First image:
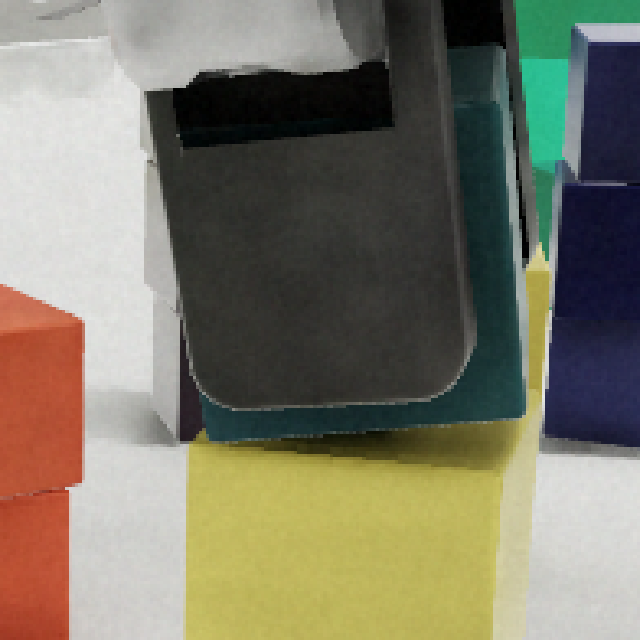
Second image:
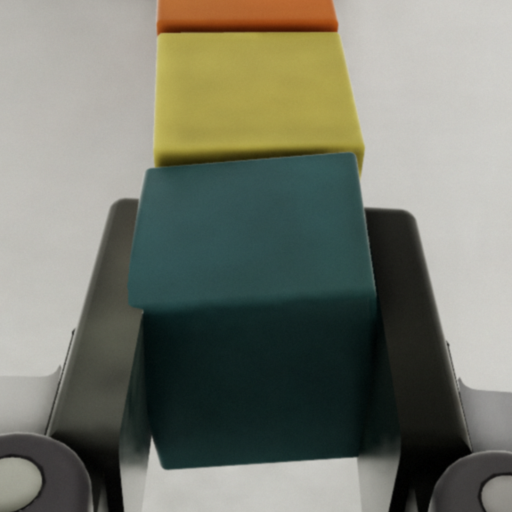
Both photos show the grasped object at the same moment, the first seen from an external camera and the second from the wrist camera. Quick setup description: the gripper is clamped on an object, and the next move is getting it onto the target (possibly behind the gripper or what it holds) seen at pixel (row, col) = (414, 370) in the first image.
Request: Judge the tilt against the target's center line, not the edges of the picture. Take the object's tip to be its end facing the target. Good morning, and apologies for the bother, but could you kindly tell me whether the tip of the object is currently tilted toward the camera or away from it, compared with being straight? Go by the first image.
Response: Away

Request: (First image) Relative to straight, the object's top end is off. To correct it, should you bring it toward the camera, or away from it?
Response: away

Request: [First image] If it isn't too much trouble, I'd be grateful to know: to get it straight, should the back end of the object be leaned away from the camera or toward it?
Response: Away

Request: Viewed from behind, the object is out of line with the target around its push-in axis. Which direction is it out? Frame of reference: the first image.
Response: Counterclockwise

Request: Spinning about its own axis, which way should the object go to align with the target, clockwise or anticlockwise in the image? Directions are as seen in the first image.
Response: It should go clockwise.

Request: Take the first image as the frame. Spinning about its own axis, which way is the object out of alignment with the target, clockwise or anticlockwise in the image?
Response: It's out anticlockwise.

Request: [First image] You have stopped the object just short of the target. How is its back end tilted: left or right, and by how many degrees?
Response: Left, 8.2°

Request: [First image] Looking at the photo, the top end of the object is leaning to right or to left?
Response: left
